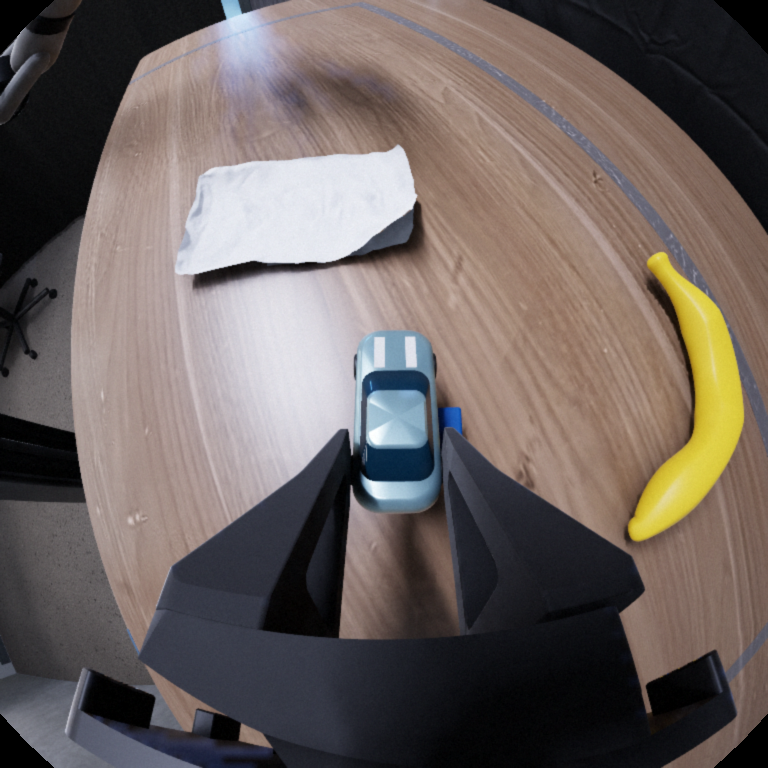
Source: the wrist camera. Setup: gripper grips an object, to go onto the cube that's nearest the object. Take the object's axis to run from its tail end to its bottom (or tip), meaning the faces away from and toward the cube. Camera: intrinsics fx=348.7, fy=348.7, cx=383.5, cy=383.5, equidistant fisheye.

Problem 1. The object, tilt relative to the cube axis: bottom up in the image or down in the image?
down
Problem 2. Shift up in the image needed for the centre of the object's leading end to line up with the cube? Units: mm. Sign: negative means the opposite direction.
-5.4
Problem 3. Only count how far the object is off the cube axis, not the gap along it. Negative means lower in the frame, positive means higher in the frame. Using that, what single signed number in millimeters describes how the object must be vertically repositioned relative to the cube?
-5.4 mm
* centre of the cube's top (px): (433, 437)
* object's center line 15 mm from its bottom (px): (396, 404)
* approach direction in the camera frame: [0.03, 0.26, 0.96]
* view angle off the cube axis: 9°
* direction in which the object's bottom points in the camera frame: [0.02, 0.47, 0.88]
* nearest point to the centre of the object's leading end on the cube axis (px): (435, 434)
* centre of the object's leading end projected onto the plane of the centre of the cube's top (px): (395, 424)
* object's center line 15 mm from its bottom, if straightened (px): (395, 414)
